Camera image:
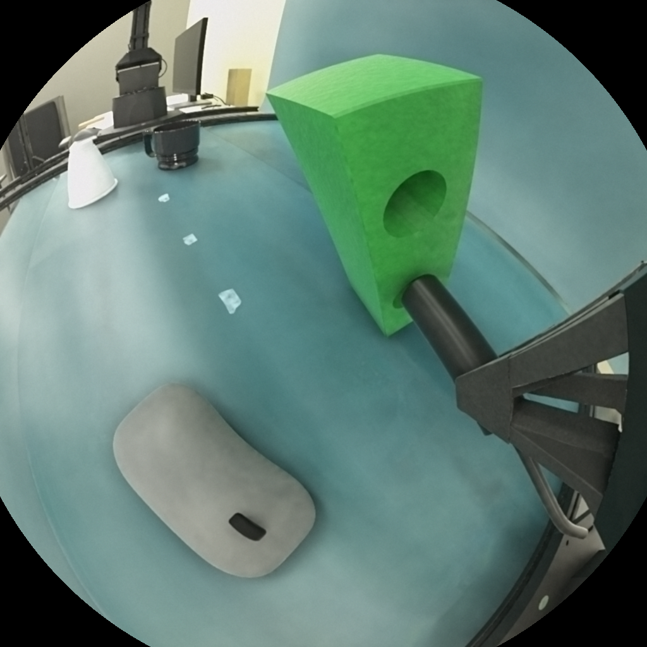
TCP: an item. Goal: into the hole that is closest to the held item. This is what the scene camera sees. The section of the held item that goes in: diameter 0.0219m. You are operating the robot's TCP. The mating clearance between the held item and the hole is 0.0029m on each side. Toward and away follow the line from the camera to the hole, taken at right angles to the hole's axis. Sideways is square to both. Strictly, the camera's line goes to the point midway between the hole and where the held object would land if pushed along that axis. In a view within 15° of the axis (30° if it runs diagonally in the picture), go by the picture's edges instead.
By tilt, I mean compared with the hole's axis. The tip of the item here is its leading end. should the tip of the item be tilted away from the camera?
no

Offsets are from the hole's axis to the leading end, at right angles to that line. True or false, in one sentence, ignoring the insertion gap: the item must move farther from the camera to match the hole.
True, it must move farther from the camera.

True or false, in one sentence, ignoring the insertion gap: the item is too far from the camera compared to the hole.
False, it is not too far from the camera.

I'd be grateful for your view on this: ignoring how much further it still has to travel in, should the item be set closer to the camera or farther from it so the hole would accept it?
farther
